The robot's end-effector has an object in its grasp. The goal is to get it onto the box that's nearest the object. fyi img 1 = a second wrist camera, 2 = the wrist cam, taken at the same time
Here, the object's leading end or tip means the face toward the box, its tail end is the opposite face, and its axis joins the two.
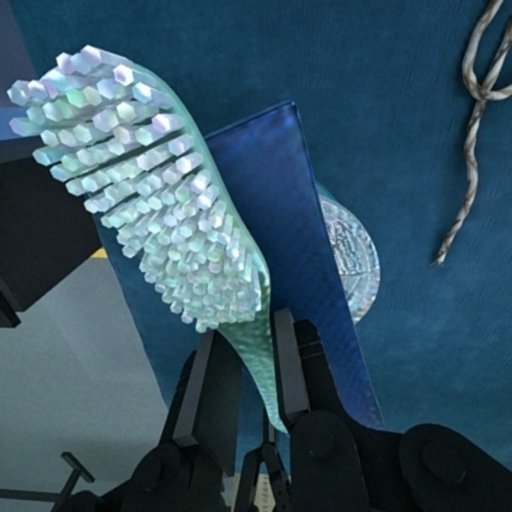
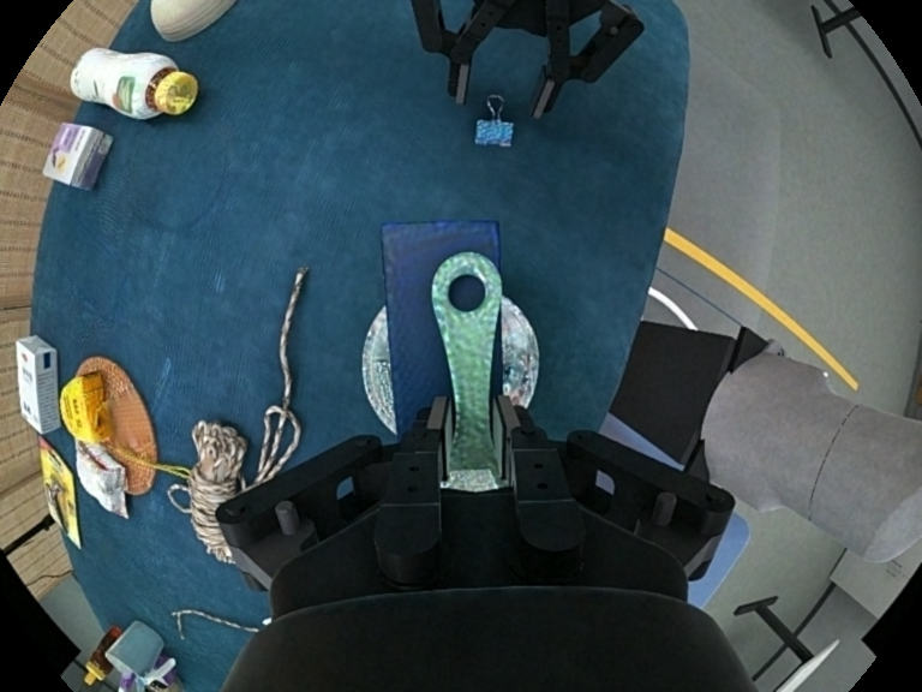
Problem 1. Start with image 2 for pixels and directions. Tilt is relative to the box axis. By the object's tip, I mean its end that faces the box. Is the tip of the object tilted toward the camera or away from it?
away

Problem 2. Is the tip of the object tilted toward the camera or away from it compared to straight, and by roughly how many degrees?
Away from the camera, 2°

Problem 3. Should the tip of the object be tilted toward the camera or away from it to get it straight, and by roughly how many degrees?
Toward the camera, 2°

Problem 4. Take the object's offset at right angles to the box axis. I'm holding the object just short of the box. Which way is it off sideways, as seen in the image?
Right.

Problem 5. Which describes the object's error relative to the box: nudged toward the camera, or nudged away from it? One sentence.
It's nudged away from the camera.

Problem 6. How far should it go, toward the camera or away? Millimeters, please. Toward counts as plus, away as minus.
+21 mm
